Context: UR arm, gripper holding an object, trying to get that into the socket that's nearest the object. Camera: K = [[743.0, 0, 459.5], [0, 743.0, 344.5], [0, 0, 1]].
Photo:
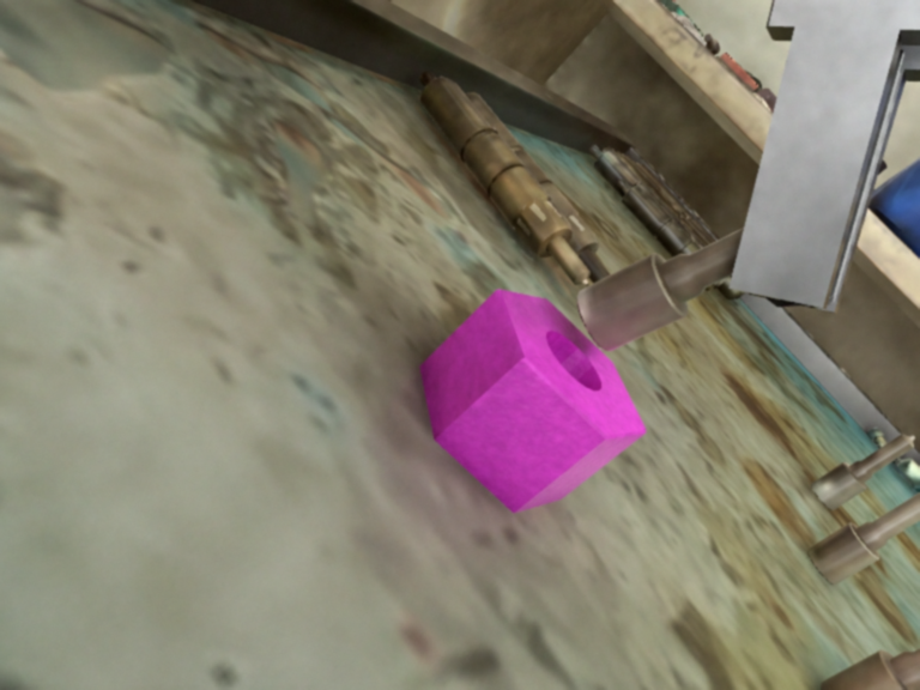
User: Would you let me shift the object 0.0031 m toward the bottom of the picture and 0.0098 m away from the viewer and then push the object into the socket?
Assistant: No. That move goes the wrong way. Swing the object's back end 15.4 deg toward the top of the picture and 5.0 deg away from the viewer, pivoting on its leading end. Shift the object 0.0031 m toward the bottom of the picture and 0.0098 m toward the viewer. Then slide it straight in.
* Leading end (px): (594, 321)
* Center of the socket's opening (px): (574, 360)
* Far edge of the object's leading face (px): (603, 314)
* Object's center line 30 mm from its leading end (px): (734, 253)
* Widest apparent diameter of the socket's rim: 78 px
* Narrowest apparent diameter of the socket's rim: 24 px
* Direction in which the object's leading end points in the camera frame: [-0.77, 0.40, 0.49]
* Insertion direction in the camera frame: [-0.66, 0.64, 0.40]

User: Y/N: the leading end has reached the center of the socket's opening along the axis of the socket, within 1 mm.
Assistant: No
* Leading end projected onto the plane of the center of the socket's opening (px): (574, 339)
